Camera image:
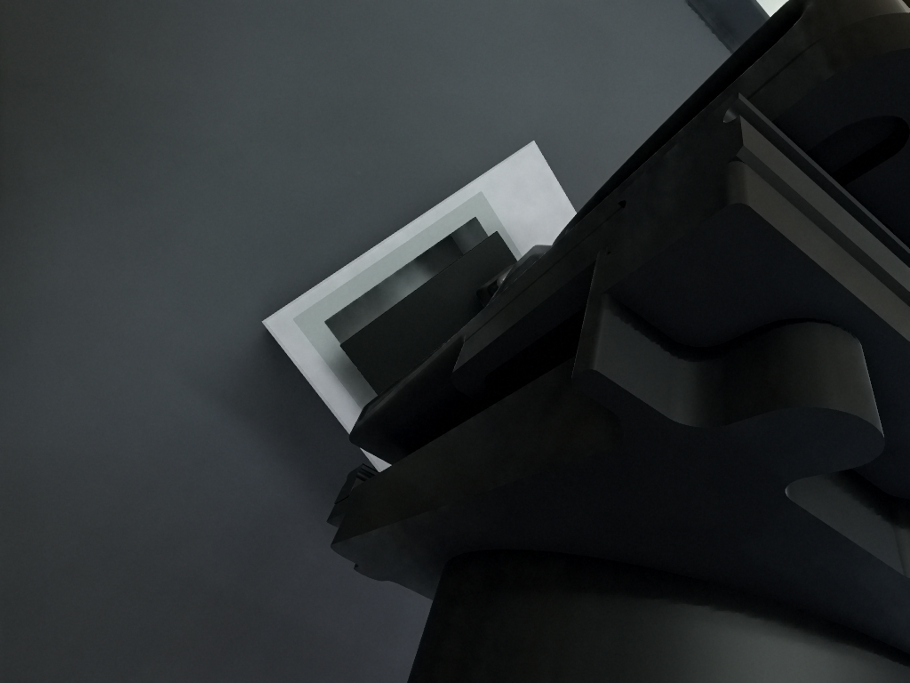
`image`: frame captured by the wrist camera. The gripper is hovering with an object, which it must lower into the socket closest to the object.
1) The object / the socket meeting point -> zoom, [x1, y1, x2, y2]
[140, 90, 630, 580]
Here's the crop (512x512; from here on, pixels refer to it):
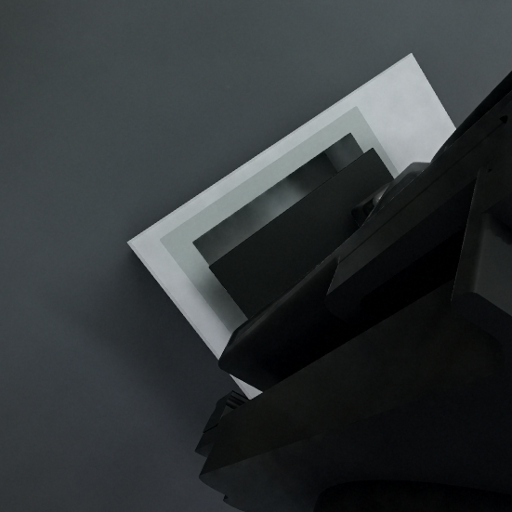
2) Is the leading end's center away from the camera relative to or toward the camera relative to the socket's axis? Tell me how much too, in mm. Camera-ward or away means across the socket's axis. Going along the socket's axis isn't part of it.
Away, 2.3 mm
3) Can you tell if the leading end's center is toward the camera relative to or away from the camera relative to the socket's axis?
Away
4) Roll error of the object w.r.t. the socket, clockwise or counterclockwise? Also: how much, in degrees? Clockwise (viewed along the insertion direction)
0°
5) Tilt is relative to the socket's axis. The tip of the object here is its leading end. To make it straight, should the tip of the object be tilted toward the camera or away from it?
The tip should be tilted 4° toward the camera.
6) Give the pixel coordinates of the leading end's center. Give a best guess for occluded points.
(343, 274)
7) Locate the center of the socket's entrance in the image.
(323, 253)
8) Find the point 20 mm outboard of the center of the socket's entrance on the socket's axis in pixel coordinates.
(342, 252)
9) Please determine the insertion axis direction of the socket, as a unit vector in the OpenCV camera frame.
[-0.34, 0.00, 0.94]
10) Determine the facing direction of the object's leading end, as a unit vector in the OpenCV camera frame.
[-0.27, 0.01, 0.96]
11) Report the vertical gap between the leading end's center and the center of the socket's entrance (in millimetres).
14.9 mm
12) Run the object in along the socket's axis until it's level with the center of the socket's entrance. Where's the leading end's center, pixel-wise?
(329, 274)
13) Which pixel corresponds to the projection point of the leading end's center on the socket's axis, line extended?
(337, 252)
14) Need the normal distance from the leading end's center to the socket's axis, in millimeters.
8.2 mm
